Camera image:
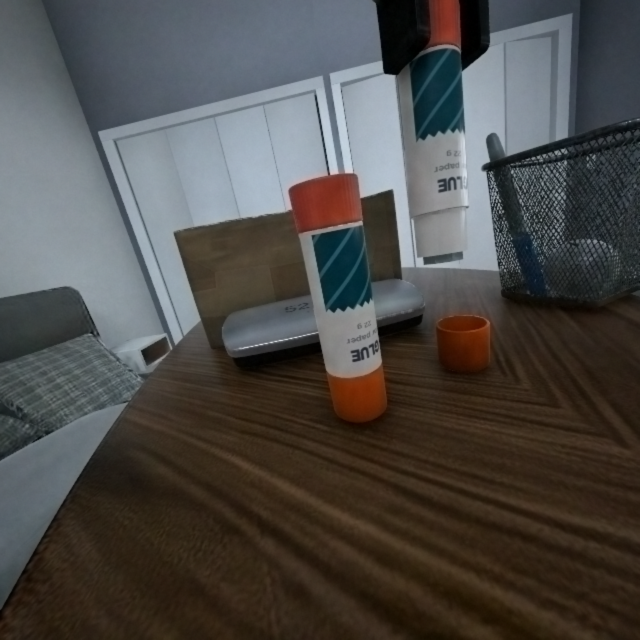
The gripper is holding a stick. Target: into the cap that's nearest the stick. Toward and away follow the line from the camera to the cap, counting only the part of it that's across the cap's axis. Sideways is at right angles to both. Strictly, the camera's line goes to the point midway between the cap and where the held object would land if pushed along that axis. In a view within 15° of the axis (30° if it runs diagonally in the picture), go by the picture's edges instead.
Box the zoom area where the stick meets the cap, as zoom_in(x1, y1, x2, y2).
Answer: zoom_in(280, 20, 610, 350)
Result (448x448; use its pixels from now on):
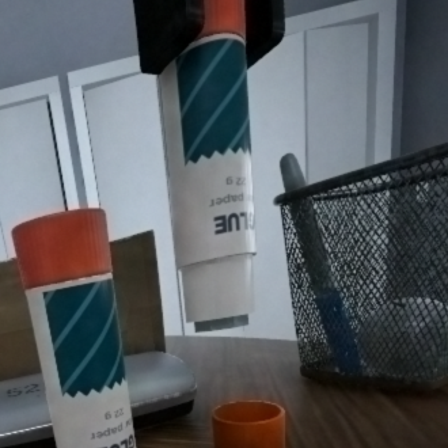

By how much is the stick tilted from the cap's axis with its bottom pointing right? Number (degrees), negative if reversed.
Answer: 1

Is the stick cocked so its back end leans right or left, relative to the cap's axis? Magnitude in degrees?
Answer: left, 1 deg

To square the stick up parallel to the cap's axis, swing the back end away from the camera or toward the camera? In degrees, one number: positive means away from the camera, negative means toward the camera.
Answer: -6

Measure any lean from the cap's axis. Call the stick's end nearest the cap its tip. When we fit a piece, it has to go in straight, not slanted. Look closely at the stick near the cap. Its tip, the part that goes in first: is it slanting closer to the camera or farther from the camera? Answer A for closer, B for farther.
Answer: A

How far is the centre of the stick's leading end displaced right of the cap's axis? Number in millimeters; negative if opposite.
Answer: -7.4

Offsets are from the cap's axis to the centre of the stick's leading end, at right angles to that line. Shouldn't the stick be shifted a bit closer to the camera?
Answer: No

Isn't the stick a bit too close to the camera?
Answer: Yes

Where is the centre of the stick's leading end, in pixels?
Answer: (220, 328)

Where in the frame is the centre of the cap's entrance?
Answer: (246, 411)

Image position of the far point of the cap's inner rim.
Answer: (245, 401)

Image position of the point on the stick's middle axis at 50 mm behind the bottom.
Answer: (208, 180)

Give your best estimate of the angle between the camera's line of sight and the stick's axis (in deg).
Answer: 87 deg

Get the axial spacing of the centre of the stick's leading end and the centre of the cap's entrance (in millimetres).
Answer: 35.6 mm

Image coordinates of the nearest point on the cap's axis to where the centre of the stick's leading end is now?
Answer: (242, 322)

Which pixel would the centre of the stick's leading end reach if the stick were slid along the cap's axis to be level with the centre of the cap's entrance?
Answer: (226, 418)
